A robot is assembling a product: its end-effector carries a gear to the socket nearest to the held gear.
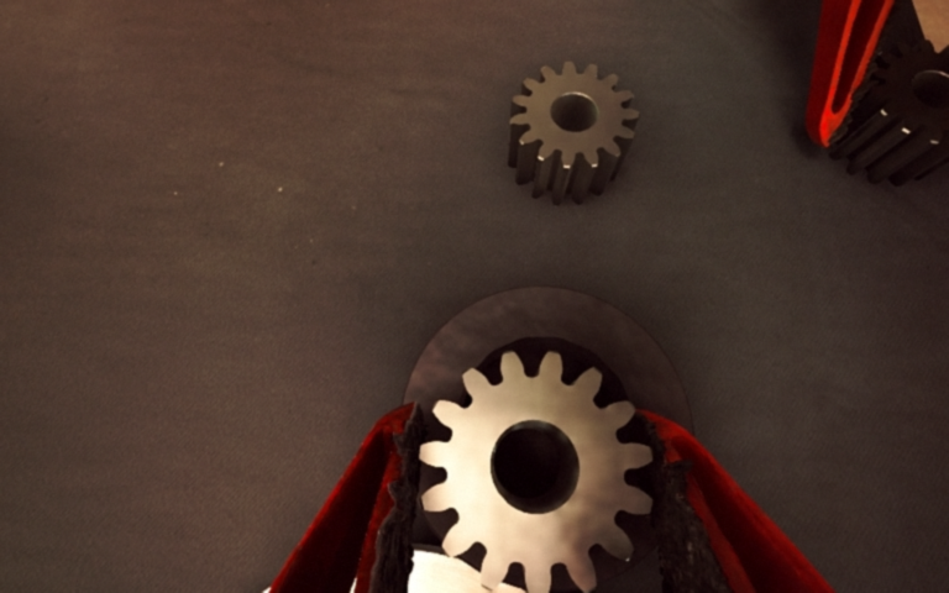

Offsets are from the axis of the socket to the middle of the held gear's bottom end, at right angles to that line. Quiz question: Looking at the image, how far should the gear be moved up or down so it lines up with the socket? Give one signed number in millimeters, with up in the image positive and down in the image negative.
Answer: +8.7 mm
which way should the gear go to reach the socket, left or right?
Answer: right
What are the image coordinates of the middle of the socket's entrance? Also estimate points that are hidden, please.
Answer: [544, 423]
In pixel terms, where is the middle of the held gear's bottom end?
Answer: [526, 462]
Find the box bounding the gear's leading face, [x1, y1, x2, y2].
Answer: [434, 371, 619, 565]
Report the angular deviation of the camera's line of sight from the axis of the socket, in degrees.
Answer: 7.0°
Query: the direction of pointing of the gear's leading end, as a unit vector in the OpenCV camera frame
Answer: [0.05, 0.32, 0.95]
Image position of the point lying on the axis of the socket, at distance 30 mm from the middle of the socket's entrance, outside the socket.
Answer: [563, 416]
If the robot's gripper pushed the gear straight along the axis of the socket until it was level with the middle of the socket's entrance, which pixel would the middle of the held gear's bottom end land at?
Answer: [525, 461]
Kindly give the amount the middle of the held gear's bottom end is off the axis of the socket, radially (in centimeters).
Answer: 1.01 cm
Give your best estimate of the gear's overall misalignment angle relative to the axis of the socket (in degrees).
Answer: 1.2°
